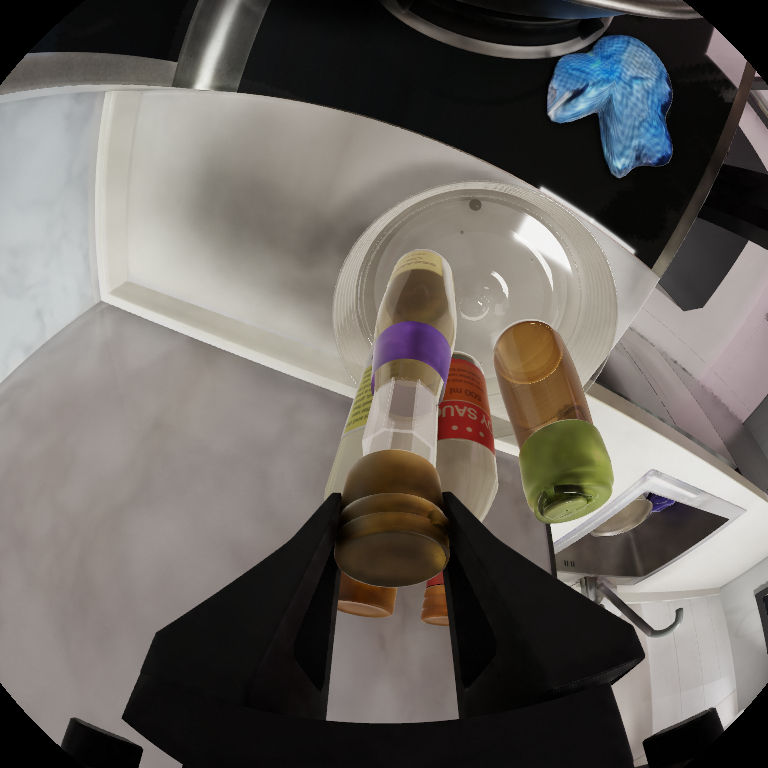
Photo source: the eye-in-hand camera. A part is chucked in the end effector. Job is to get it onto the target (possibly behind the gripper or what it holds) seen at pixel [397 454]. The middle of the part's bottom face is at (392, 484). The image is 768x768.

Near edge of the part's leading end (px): (397, 447)
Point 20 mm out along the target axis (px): (390, 499)
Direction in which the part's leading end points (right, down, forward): [0.02, -0.46, 0.89]
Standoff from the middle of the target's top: 12 mm
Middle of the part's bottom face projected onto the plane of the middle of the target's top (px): (396, 459)
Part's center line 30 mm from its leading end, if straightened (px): (379, 561)
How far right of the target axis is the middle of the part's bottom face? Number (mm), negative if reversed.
0
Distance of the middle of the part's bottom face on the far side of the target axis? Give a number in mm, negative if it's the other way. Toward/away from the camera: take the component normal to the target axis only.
3
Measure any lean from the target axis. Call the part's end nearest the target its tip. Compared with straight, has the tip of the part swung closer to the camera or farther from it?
farther
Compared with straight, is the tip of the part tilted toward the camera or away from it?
The tip is tilted 11.3° away from the camera.
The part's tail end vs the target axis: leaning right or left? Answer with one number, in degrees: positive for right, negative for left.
6.0
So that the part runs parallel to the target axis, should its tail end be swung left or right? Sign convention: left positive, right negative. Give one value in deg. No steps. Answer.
6.0
